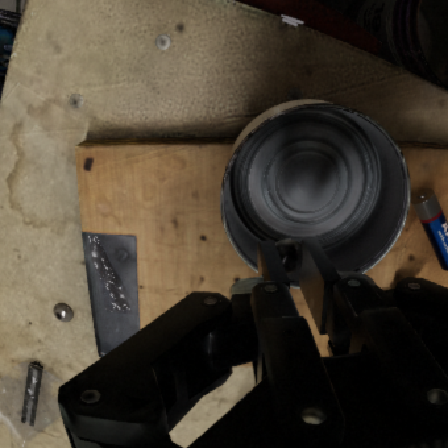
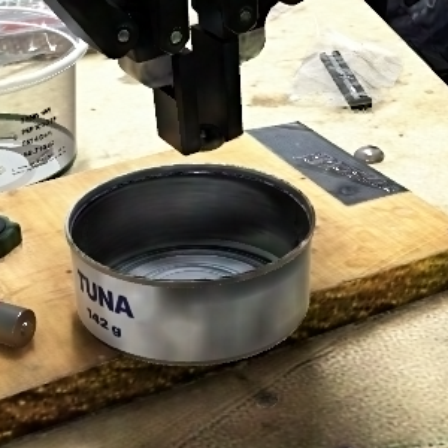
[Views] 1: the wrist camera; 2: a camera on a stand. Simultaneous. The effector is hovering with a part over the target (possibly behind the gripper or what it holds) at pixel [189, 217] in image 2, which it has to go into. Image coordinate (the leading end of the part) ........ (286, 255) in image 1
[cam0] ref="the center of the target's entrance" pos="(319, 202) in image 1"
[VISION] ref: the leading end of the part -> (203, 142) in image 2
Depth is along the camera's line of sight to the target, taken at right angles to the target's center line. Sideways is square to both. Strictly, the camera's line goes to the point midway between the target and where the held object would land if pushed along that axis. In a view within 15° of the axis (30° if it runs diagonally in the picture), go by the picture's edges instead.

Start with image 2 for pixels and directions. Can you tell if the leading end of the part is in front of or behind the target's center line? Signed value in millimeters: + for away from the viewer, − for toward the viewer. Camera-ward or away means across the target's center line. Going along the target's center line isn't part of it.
21.9
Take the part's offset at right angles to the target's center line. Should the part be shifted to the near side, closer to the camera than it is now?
Yes
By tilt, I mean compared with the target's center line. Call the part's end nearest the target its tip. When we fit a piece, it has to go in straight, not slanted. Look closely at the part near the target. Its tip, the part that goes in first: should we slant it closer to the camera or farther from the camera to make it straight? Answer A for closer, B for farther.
A
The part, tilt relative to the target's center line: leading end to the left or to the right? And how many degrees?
right, 0.9 deg
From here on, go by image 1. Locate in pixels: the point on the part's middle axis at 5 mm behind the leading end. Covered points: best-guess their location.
(289, 260)
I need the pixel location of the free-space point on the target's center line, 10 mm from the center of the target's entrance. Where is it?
(323, 210)
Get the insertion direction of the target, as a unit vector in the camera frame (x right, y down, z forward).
[0.02, -0.32, 0.95]
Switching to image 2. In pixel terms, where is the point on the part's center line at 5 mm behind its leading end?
(203, 129)
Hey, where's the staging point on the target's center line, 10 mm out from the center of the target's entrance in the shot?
(188, 191)
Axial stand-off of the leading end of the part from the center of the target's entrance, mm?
18.2 mm
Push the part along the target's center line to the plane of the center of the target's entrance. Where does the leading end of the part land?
(205, 188)
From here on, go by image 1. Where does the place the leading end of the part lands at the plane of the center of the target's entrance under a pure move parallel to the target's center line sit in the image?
(282, 237)
